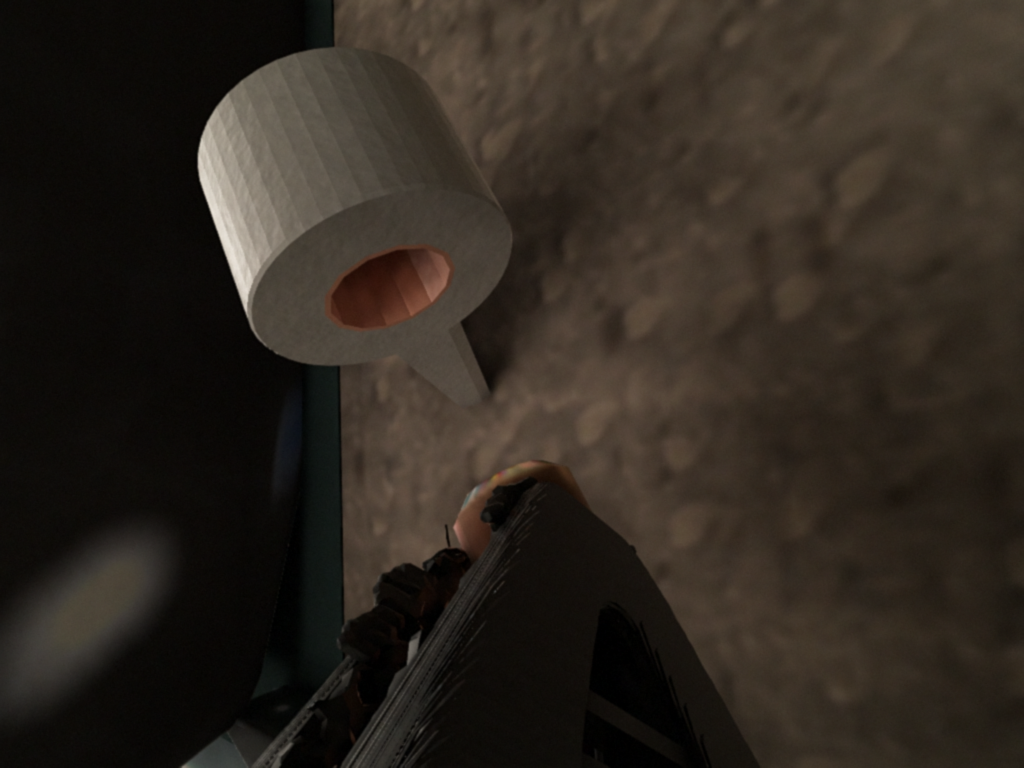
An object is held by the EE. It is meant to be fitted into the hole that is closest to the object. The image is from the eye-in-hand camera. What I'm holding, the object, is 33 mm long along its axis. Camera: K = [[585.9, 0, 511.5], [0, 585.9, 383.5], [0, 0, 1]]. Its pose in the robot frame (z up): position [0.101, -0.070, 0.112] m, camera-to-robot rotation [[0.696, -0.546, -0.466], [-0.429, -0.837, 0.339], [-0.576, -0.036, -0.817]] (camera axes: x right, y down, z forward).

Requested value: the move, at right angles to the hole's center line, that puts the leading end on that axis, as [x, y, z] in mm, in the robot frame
[-2.3, 0.0, 1.8]
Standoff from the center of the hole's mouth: 32.7 mm

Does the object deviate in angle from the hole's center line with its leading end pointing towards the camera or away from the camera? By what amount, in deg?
5° away

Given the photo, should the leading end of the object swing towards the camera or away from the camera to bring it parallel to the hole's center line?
Towards

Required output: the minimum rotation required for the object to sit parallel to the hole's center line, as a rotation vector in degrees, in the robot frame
[4, 0, -3]
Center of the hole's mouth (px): (391, 290)

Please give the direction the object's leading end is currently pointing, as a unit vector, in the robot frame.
[-0.05, 1.00, -0.07]
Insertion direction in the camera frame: [-0.43, -0.84, 0.34]
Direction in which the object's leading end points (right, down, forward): [-0.43, -0.80, 0.42]
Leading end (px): (505, 483)

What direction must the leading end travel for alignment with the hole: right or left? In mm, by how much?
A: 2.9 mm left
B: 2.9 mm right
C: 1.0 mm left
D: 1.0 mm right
A

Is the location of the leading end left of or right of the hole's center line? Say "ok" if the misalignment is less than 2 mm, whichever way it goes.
Right
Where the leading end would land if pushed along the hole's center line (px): (410, 282)
